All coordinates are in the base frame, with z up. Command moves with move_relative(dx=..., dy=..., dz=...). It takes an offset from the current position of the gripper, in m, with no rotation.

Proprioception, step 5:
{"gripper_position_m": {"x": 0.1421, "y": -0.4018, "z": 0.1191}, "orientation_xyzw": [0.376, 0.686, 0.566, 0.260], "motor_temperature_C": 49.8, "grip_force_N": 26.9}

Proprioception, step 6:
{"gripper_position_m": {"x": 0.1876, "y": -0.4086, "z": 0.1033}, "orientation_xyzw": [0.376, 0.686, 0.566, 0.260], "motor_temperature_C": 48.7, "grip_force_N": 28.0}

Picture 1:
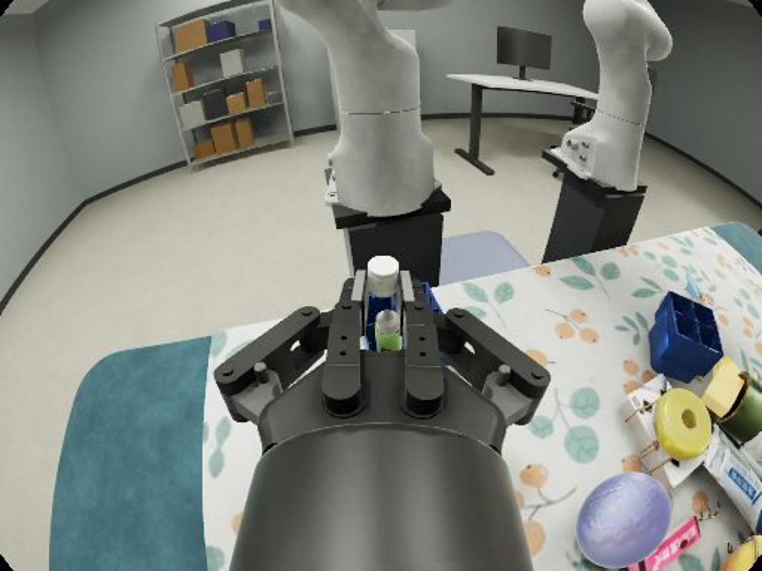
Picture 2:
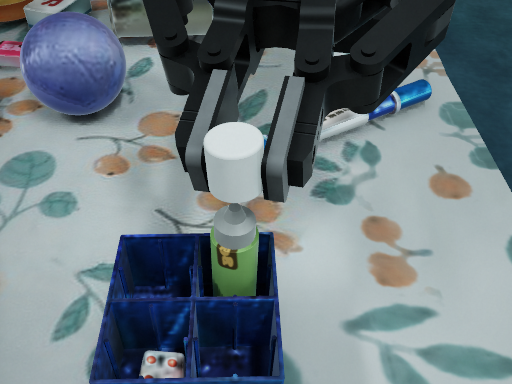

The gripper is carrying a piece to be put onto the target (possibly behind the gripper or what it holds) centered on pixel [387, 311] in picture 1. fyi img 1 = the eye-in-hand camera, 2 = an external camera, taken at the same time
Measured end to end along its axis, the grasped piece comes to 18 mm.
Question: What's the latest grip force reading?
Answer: 28.0 N
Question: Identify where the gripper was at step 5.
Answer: {"x": 0.1421, "y": -0.4018, "z": 0.1191}
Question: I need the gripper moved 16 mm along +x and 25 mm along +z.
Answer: move_relative(dx=0.0160, dy=0.0000, dz=0.0250)
